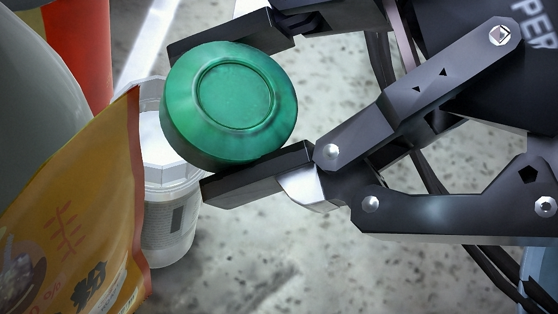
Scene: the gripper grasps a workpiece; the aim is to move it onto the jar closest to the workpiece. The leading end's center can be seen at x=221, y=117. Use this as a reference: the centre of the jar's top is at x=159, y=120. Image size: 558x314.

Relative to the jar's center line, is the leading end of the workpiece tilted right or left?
Left

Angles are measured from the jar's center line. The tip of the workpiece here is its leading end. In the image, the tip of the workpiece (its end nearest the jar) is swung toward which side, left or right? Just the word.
left

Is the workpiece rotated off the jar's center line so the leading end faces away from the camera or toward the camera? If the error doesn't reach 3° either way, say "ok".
Away

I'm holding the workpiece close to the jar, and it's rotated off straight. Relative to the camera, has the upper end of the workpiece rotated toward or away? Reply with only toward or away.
toward

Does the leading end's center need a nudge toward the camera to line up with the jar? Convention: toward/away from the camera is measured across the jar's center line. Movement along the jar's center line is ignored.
No

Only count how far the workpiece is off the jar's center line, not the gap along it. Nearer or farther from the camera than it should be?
nearer

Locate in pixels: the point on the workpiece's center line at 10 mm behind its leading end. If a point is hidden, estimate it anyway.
x=227, y=105

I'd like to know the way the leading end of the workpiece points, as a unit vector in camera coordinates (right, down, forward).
[-0.26, 0.36, 0.90]

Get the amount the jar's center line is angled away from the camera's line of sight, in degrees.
28.5

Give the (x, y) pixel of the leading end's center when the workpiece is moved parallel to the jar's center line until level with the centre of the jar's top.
x=218, y=133

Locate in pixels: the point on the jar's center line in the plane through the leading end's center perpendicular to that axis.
x=160, y=103
